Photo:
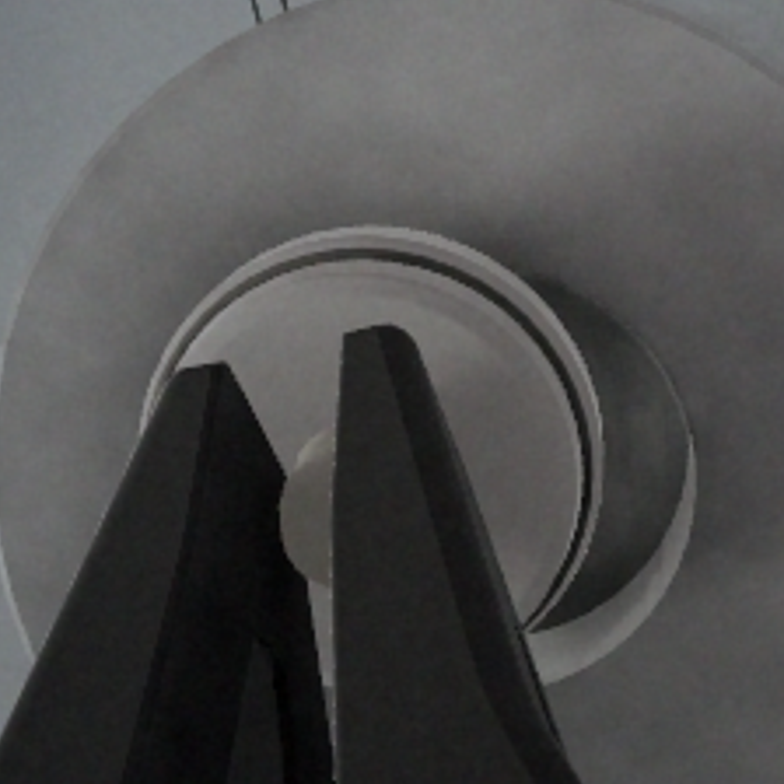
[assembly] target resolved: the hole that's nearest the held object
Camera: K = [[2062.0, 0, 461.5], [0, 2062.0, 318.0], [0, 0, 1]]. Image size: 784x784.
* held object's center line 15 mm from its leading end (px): (349,512)
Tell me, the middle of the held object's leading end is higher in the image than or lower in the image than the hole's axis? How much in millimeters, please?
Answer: 4 mm higher
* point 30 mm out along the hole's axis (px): (437,594)
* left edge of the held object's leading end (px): (153,445)
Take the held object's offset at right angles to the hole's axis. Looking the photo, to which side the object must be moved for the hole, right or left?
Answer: Right
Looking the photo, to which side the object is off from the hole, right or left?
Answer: Left
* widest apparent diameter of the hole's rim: 439 px
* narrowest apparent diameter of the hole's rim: 426 px
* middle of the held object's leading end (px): (376,447)
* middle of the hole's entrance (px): (475,481)
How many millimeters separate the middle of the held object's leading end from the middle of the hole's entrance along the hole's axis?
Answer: Unclear from nearly end-on: about 1 to 16 mm. A side view would help.
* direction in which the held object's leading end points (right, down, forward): [0.07, -0.19, 0.98]
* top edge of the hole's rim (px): (475,263)
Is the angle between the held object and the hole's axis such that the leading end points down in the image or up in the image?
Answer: up
